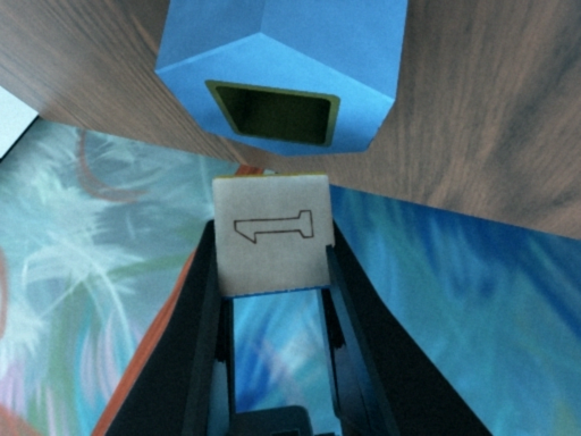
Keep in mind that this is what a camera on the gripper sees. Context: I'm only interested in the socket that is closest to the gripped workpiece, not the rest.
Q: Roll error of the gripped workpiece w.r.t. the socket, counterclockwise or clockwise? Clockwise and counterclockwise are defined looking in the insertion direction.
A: clockwise
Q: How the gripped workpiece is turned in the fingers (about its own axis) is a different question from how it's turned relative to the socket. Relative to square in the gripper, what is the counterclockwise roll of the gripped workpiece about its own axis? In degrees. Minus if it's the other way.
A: -7
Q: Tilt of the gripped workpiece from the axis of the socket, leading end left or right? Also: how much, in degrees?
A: left, 14 degrees
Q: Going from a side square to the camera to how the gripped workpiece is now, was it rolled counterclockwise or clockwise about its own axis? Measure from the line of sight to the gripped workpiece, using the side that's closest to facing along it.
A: clockwise
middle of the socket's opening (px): (277, 119)
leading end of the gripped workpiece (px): (266, 185)
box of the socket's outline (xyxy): [213, 84, 331, 144]
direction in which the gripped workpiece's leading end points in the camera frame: [-0.08, -0.99, 0.09]
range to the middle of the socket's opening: 9.7 cm
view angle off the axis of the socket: 66 degrees
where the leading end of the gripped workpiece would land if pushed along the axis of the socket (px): (277, 120)
